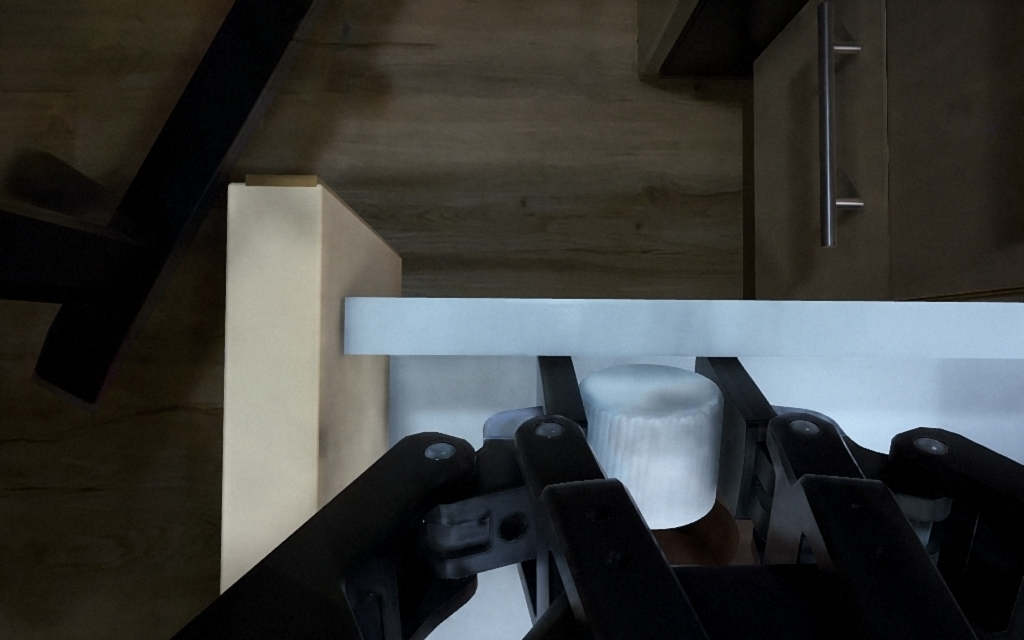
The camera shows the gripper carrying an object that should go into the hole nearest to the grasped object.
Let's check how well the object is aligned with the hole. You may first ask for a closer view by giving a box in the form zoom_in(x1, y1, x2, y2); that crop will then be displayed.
zoom_in(450, 260, 830, 640)
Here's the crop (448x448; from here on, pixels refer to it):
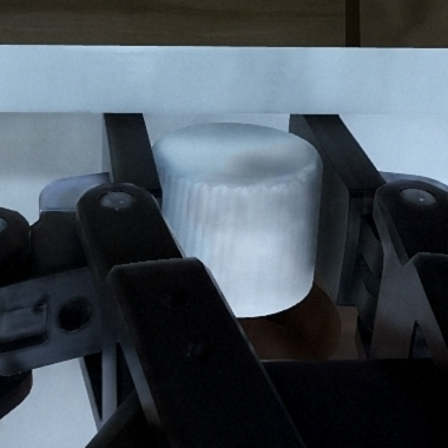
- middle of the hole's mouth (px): (252, 311)
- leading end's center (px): (225, 271)
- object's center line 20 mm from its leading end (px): (229, 167)
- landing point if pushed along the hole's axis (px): (221, 308)

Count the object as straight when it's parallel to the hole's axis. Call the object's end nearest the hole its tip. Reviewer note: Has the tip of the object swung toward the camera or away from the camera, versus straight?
The tip has swung 8.3° toward the camera.

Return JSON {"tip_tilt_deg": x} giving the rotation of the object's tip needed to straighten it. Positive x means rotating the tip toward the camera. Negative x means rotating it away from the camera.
{"tip_tilt_deg": -8.3}

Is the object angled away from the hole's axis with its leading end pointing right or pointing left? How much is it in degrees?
right, 3.2°
